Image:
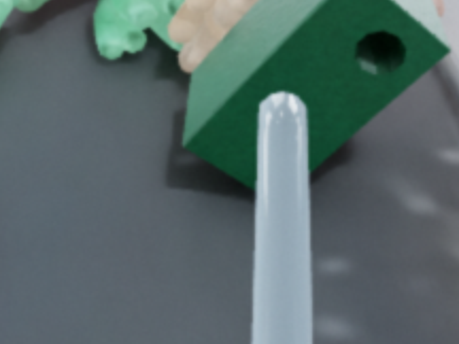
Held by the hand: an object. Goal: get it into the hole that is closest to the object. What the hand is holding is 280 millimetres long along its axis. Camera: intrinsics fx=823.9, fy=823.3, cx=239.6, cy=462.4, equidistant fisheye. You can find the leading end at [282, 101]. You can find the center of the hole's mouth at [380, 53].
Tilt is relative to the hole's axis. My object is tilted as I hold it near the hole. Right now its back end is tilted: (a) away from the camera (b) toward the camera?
a

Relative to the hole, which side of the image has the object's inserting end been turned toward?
Right

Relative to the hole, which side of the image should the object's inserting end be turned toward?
Left
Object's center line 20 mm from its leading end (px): [282, 197]
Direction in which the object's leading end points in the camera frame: [0.03, -0.89, 0.45]
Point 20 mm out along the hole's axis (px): [395, 122]
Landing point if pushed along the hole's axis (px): [280, 58]
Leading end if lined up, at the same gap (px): [390, 96]
